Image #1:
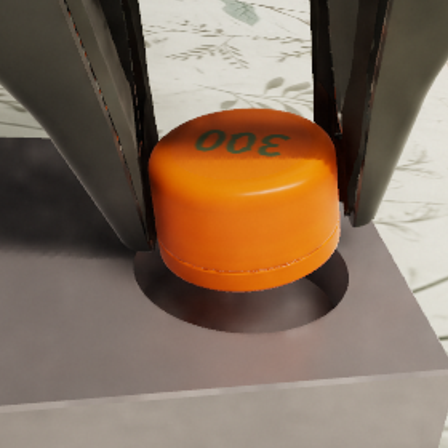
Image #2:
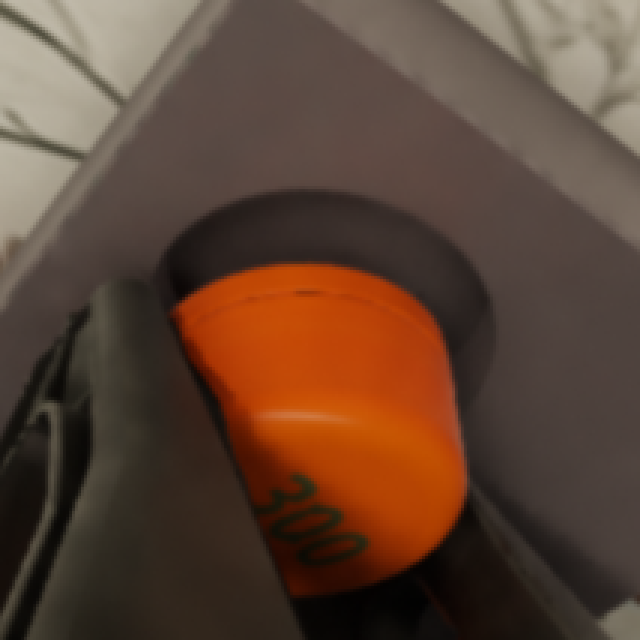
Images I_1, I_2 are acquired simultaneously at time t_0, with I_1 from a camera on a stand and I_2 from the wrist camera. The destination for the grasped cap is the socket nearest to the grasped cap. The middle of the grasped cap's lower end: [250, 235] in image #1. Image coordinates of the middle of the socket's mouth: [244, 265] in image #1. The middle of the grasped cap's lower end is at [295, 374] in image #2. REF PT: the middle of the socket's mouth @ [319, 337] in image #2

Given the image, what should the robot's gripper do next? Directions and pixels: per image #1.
Tilt the grasped cap's tail end 10 deg right and 4 deg away from the camera, pivoting on its leading end. Then slide it straight in.
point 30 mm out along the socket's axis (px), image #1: [261, 103]
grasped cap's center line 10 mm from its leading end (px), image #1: [246, 185]
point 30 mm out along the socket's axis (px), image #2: [282, 572]
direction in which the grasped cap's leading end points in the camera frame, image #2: [-0.05, -0.62, 0.78]
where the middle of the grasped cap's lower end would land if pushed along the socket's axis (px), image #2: [301, 342]
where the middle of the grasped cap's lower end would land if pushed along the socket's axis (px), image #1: [248, 259]
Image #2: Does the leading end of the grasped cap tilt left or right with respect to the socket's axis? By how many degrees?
10 deg left
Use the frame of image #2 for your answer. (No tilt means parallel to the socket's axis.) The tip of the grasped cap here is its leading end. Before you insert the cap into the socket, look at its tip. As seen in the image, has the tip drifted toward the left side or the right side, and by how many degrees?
The left side, 10 degrees
